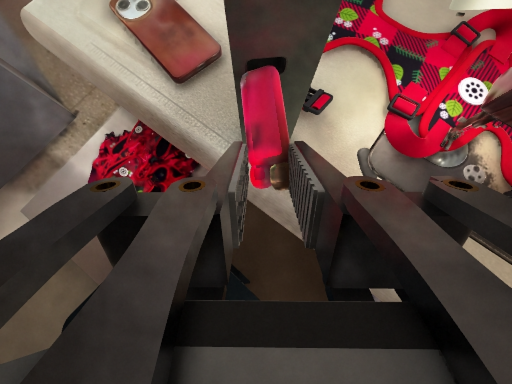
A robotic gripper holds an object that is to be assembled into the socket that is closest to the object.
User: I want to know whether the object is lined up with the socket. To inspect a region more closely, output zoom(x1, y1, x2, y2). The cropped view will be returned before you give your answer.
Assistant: zoom(150, 40, 350, 240)
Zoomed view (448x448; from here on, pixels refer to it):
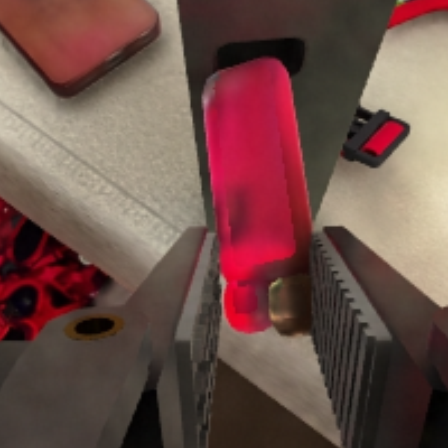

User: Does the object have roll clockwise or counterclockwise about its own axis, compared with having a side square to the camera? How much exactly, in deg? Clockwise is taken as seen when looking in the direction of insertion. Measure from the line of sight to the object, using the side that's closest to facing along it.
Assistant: counterclockwise, 8°

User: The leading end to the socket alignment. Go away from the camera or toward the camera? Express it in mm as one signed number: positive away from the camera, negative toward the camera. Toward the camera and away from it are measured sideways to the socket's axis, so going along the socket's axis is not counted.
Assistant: 2.3

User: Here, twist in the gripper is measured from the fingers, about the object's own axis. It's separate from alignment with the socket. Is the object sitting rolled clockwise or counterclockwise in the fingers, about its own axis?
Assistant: counterclockwise

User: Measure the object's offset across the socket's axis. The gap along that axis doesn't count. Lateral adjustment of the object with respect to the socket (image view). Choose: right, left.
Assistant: Right

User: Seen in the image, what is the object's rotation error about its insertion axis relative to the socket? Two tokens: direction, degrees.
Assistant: anticlockwise 16
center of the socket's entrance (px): [260, 61]
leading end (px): [244, 74]
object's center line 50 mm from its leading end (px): [266, 242]
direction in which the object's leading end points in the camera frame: [-0.11, -0.97, 0.20]
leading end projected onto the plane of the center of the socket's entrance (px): [241, 58]
